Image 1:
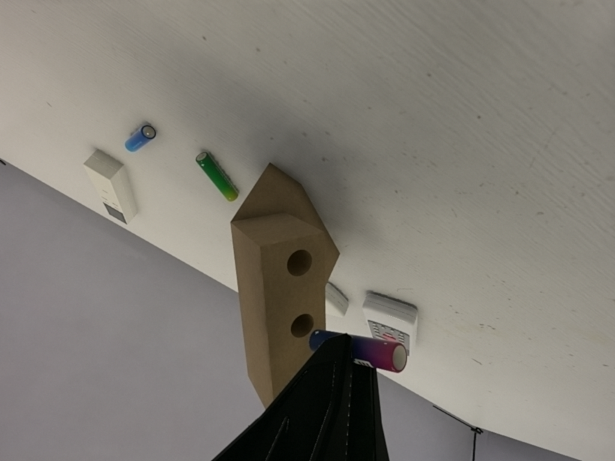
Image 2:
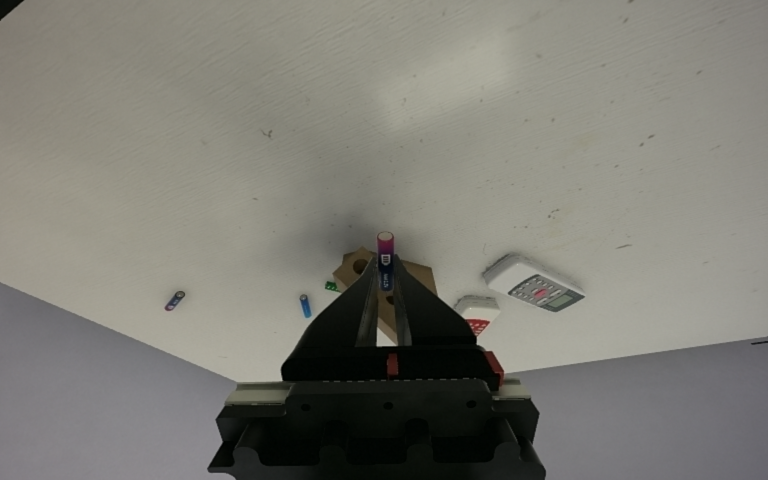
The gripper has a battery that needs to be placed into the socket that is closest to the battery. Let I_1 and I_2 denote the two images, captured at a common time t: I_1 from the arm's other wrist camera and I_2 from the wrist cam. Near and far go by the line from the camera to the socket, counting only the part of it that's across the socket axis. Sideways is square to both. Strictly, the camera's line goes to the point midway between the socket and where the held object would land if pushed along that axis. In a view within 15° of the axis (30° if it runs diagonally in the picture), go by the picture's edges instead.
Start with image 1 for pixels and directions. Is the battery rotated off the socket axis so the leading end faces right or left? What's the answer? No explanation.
left
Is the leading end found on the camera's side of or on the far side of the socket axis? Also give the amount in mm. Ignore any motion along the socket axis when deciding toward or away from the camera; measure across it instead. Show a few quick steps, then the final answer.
Image 1: leading end at (315, 340), socket at (302, 325)
Image 2: leading end at (386, 287), socket at (394, 296)
Let g be the gap along the axis, d the offset away from image 1's camera, and s the offset to the right in image 1
s ≈ -0.4 mm
In image 1 it looks 8.5 mm out along the axis: 0.68 g + 0.73 d = 8.5
In image 2 it looks -7.4 mm across the axis (right is positive): 0.96 d - 0.28 s = -7.4
Solving: g = 20.9 mm, d = -7.8 mm
Answer: camera's side, 7.8 mm
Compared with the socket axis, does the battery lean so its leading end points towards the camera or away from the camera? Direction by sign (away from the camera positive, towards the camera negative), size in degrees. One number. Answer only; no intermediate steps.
+10
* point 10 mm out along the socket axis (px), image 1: (312, 336)
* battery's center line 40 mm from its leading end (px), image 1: (389, 355)
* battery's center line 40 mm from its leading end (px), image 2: (385, 242)
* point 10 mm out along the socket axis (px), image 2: (396, 292)
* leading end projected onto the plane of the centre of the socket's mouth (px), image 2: (384, 295)
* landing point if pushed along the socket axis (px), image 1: (294, 317)
